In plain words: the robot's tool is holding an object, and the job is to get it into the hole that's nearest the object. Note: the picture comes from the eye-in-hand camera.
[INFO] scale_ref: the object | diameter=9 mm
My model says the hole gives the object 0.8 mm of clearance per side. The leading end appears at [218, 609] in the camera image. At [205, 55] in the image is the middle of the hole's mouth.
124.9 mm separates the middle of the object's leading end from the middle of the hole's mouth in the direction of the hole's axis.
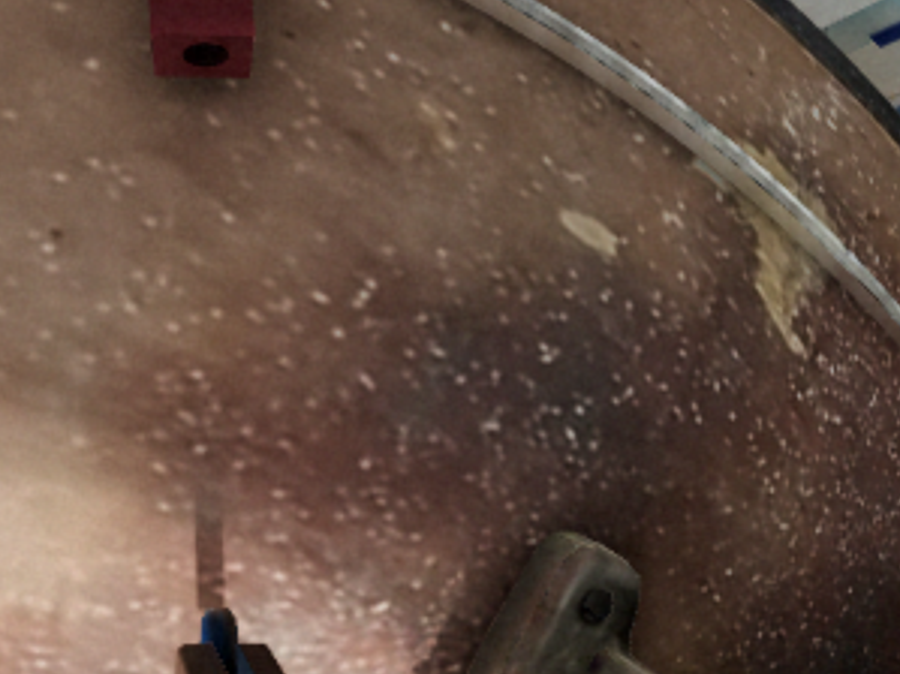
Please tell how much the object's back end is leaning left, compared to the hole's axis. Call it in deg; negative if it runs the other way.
-5

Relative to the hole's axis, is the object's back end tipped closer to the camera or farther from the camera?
closer

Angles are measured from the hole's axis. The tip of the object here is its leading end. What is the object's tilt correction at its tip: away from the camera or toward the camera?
The tip needs 16° toward the camera.

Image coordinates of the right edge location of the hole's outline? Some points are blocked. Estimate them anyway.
[229, 55]

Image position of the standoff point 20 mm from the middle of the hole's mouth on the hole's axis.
[209, 129]

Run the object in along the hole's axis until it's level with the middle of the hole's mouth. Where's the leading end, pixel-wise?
[214, 54]

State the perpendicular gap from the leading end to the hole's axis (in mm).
2.1 mm
